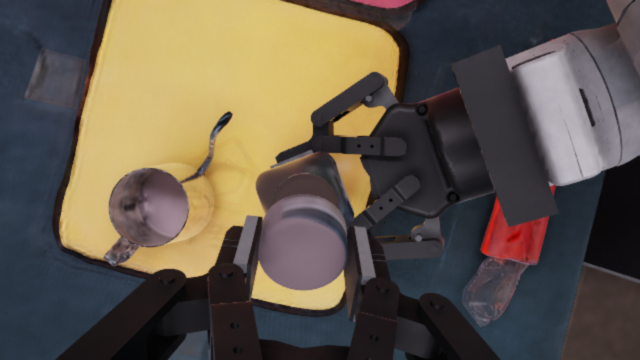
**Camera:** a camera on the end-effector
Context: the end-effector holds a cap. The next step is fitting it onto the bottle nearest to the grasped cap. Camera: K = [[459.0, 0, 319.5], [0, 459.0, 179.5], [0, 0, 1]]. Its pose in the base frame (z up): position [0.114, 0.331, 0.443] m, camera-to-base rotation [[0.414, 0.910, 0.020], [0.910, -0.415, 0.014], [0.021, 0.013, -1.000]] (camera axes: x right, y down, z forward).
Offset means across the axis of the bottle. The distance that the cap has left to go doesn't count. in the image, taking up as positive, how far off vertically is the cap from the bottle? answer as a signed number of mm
-8.2 mm

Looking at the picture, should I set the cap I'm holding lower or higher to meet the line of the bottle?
higher

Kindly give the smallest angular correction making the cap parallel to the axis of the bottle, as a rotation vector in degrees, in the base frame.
[-12, -23, 0]

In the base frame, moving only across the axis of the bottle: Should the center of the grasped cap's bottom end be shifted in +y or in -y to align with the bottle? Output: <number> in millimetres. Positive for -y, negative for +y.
-3.6

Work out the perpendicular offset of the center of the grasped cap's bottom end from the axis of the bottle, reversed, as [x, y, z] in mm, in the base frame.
[-7.3, 3.6, 0.0]

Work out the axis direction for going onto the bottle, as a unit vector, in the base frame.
[0.00, 0.00, -1.00]

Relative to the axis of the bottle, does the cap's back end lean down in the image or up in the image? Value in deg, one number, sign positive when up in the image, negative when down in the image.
-26.1

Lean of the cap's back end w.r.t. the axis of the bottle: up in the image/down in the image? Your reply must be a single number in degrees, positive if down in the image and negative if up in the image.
26.1

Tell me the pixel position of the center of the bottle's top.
(305, 209)

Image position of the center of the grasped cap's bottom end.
(304, 230)

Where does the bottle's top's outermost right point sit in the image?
(336, 209)

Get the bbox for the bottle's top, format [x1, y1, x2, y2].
[274, 179, 336, 240]

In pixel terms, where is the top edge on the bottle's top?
(305, 178)

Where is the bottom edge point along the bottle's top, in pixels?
(305, 240)

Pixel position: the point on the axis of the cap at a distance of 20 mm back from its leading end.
(302, 256)

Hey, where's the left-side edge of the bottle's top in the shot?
(273, 209)

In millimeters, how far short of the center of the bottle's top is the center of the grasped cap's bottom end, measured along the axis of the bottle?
Unclear from nearly end-on: about 12 to 36 mm. A look from the side would help.

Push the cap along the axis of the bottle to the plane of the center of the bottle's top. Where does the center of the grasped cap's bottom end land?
(304, 225)
